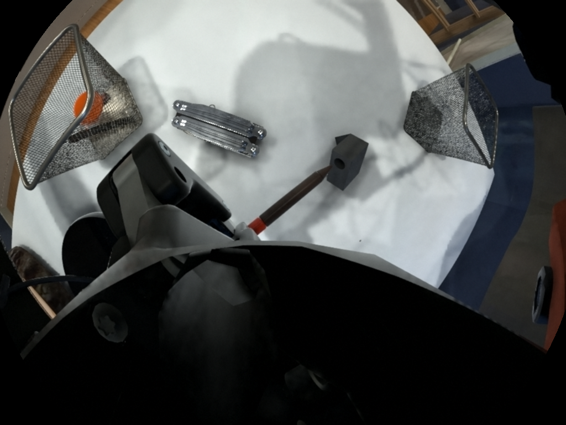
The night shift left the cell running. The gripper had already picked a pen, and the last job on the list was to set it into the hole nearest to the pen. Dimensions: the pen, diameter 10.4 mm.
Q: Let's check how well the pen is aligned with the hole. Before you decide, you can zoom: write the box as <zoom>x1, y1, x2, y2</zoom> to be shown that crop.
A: <zoom>260, 140, 360, 240</zoom>
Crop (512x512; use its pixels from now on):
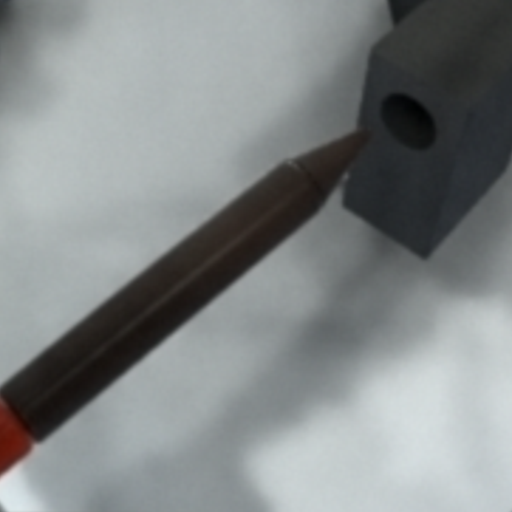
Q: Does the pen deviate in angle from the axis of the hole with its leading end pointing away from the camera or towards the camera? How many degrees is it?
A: towards, 9°
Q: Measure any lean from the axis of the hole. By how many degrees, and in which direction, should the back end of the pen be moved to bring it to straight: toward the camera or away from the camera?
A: 9°, toward the camera
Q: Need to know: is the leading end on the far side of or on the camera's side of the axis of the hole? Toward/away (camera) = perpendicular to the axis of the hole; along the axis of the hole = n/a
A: camera's side
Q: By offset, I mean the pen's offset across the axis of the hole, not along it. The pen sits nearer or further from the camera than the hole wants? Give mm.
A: Nearer, 3 mm.
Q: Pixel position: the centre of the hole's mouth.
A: (408, 121)
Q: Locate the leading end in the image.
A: (368, 130)
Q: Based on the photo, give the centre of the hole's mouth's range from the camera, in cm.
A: 18.6 cm
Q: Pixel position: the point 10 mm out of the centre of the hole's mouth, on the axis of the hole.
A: (376, 152)
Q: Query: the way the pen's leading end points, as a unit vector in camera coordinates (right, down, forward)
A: [0.75, -0.62, 0.21]
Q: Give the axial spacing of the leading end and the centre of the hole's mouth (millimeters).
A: 11 mm
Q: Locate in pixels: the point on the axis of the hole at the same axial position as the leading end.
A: (373, 154)
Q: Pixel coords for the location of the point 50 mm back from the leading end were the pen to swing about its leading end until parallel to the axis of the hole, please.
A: (168, 318)
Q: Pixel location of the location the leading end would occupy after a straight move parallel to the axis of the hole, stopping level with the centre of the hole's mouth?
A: (403, 98)
